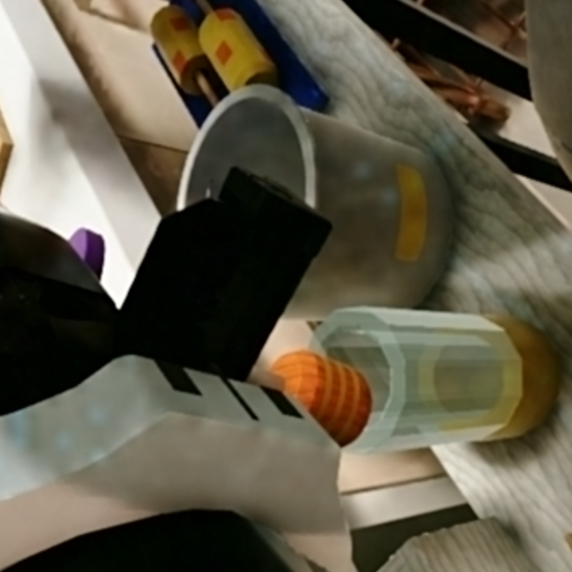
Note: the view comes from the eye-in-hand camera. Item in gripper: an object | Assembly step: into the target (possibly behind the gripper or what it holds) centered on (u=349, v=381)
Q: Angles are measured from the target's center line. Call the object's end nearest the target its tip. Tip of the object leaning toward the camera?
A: Yes

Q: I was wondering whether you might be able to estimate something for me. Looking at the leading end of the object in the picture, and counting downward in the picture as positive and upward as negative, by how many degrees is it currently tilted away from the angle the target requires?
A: +19°

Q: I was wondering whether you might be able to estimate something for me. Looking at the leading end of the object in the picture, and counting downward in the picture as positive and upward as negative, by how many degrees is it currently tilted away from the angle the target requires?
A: +19°

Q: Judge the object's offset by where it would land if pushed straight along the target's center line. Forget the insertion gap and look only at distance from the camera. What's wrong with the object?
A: Too close to the camera.

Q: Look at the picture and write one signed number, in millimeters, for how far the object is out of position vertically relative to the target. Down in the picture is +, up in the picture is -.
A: +9.8 mm

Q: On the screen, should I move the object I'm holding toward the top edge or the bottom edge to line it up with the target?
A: top
